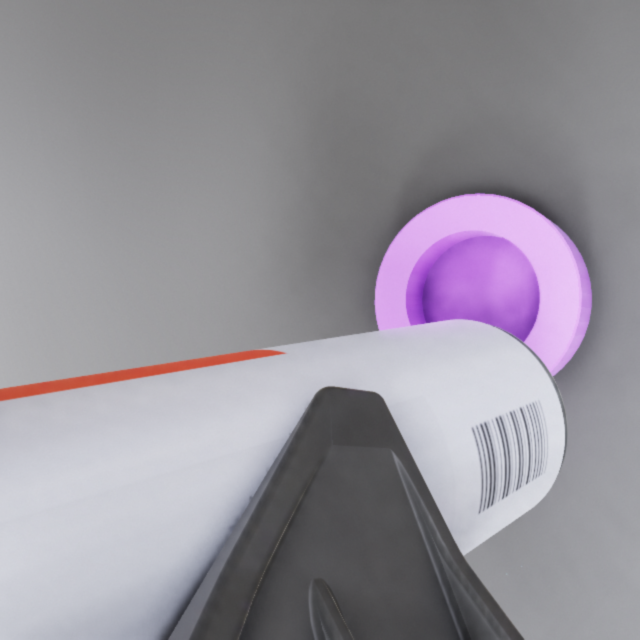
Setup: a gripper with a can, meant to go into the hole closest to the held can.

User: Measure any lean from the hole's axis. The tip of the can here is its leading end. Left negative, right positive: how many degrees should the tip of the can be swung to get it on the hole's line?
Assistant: -13°
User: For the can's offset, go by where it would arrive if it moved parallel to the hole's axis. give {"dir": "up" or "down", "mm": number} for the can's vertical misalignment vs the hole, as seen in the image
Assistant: {"dir": "down", "mm": 34}
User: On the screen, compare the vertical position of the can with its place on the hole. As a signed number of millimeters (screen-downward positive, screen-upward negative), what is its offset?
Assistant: +34 mm
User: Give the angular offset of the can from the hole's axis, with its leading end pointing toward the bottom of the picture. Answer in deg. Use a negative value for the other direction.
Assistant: -4
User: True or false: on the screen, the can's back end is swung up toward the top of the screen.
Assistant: False
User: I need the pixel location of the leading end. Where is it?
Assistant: [471, 417]
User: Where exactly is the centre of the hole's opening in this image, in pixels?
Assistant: [469, 298]
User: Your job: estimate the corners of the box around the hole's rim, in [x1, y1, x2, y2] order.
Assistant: [405, 230, 539, 366]
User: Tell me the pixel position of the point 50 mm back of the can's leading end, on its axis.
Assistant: [347, 465]
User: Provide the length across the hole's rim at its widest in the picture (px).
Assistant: 137 px
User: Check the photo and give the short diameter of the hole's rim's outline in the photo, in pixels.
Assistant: 133 px
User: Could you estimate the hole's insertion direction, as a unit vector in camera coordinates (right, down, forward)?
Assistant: [0.51, 0.00, 0.86]
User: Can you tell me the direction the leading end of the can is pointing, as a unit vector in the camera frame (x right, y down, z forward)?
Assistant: [0.68, -0.08, 0.73]
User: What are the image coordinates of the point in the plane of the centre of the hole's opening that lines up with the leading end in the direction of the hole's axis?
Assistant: [536, 387]
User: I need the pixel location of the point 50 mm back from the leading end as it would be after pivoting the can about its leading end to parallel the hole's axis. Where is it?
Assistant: [393, 453]
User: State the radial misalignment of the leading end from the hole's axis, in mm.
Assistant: 42 mm
